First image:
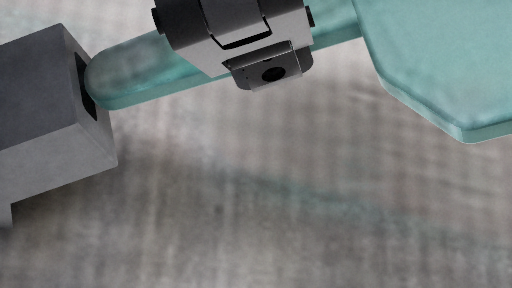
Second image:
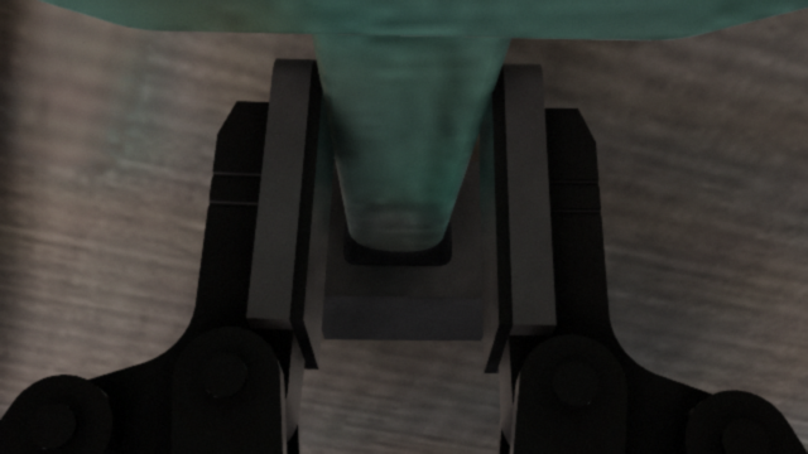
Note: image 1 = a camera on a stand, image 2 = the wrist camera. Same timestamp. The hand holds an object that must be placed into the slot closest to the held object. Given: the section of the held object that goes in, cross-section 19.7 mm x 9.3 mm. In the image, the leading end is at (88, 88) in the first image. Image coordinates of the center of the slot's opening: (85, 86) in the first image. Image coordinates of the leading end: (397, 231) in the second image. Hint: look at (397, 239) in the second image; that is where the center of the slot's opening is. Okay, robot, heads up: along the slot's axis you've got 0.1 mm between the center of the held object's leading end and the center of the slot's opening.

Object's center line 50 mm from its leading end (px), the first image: (249, 32)
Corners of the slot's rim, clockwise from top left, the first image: (73, 48), (88, 66), (98, 123), (83, 107)
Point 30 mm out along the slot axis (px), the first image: (181, 51)
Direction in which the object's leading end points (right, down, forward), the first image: [-0.94, 0.31, 0.14]
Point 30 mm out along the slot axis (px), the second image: (399, 180)
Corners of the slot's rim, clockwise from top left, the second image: (344, 214), (451, 215), (452, 266), (343, 264)
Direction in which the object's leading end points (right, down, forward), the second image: [-0.03, 0.34, 0.94]
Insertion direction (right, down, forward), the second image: [-0.01, 0.34, 0.94]
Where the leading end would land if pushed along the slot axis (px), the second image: (397, 231)
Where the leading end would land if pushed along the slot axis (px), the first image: (88, 88)
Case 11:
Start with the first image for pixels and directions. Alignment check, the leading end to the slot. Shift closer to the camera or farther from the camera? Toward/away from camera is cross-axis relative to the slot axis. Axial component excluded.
Closer
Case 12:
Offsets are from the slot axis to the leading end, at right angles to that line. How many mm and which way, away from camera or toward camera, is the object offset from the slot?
1.4 mm away from the camera.
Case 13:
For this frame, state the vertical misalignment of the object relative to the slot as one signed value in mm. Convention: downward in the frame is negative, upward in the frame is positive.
-0.9 mm
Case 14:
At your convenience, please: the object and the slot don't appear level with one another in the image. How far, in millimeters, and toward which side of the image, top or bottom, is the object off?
Toward the bottom, 0.9 mm
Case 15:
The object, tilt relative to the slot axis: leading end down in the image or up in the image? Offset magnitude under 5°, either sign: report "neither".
neither
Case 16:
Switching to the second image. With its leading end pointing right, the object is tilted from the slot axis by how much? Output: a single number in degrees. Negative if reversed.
-1
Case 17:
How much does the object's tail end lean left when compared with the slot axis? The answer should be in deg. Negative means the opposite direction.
-1
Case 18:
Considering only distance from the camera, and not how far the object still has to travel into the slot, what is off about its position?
It is too far from the camera
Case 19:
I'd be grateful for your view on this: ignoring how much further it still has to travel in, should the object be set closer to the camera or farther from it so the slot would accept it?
closer
